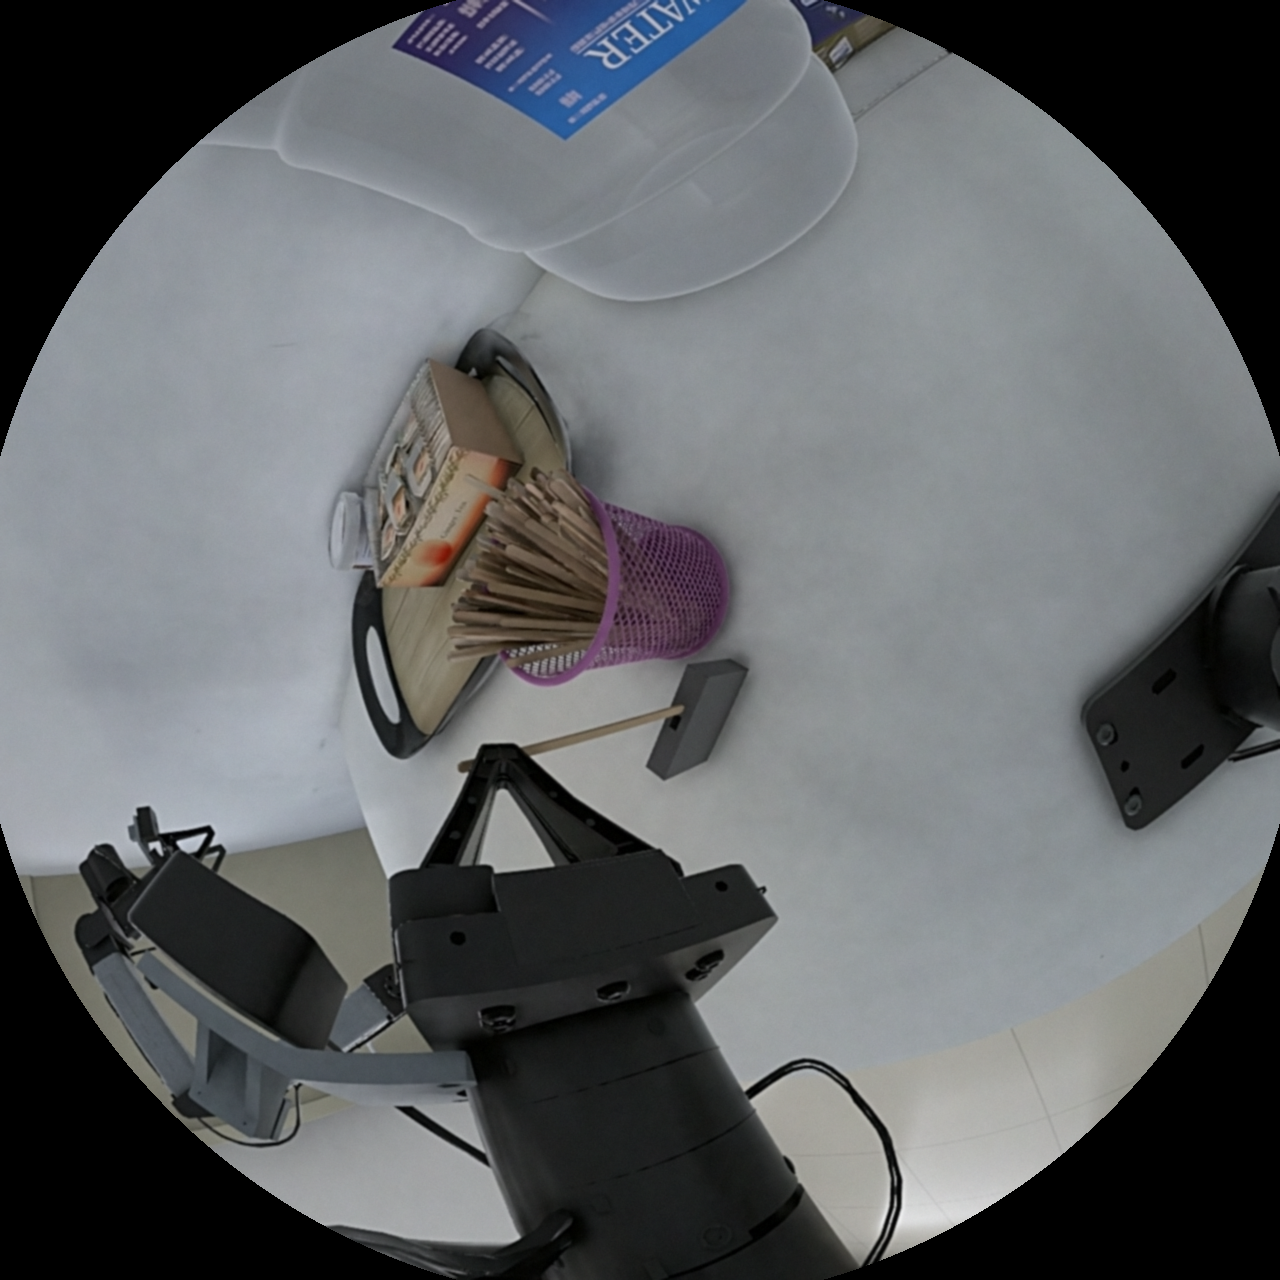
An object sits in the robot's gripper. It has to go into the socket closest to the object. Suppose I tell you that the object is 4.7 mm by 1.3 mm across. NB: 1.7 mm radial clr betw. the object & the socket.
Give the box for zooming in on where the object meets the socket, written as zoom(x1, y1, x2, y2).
zoom(640, 670, 740, 770)
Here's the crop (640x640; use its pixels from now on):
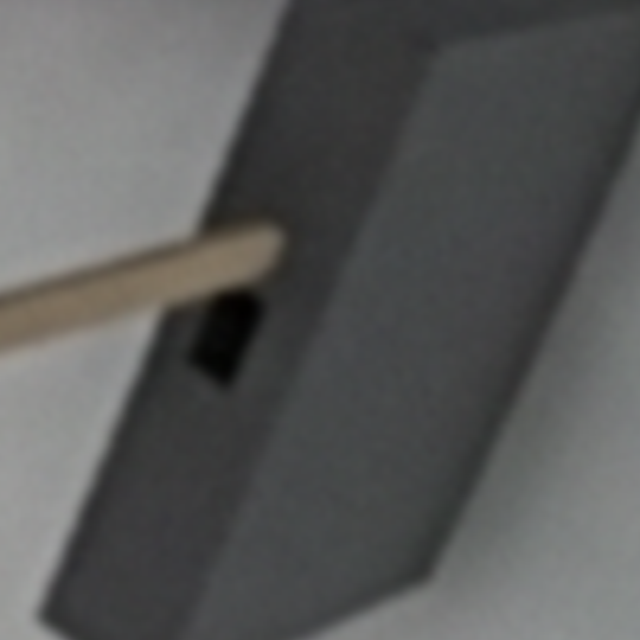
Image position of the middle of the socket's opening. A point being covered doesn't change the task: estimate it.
[225, 333]
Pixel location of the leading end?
[272, 243]
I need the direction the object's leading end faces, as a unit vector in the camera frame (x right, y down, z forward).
[0.76, -0.11, 0.64]
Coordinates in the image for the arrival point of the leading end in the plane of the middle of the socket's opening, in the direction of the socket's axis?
[286, 239]
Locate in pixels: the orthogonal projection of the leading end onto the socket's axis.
[212, 337]
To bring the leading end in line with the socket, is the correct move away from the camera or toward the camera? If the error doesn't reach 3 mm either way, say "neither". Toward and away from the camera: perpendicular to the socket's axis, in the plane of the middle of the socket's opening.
Away
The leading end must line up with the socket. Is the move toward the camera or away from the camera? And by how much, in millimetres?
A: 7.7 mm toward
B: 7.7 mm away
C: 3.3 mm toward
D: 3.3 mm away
B
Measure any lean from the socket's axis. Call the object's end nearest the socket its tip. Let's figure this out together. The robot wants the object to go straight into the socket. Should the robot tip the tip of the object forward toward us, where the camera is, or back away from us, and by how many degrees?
Back away from us, 12 degrees.
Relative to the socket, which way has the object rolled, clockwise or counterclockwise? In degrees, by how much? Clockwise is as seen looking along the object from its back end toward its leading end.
Unclear from this view: probably between 22 deg clockwise and 8 deg counterclockwise. I'd look again from closer, or from another side.
